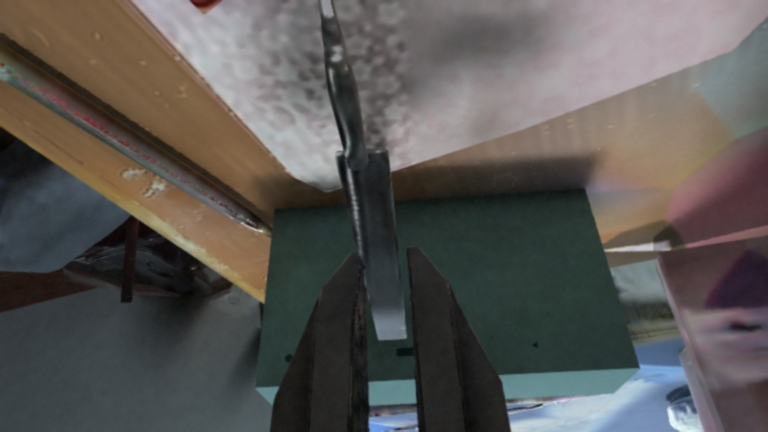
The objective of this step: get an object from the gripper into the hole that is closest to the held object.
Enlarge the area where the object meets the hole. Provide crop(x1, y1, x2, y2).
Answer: crop(330, 270, 430, 370)
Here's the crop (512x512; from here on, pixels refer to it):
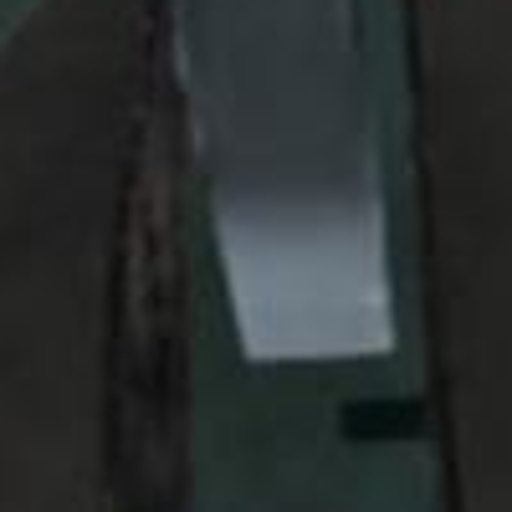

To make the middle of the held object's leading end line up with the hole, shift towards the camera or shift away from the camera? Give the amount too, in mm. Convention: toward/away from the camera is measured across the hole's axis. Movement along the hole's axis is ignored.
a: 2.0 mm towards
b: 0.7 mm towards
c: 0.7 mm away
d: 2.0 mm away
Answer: a

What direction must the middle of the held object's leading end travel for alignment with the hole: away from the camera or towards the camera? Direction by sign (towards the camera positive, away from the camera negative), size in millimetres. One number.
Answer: 2.0

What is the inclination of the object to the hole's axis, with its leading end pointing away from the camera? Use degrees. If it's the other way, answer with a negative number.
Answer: 1
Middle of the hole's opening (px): (414, 418)
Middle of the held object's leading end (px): (320, 344)
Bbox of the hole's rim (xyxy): [336, 393, 492, 443]
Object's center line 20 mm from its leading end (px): (299, 227)
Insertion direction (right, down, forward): [0.07, 0.55, 0.83]
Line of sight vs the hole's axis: 19°
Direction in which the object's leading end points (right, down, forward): [0.07, 0.54, 0.84]
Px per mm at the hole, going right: 14.6
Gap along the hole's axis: 10.8 mm
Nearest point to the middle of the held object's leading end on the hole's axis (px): (409, 362)
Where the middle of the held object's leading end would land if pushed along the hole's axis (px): (329, 400)
